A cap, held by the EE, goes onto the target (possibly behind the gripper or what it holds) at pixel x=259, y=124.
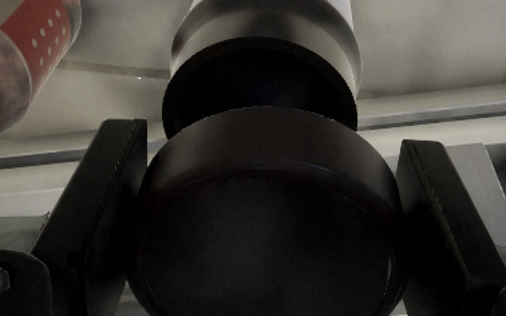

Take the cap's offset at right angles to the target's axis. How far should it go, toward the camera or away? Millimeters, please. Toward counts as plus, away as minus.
+1.7 mm
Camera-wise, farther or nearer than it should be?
Farther
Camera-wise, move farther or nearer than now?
Nearer
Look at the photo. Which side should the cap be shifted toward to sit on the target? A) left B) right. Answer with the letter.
A
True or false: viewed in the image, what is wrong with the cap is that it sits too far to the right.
True
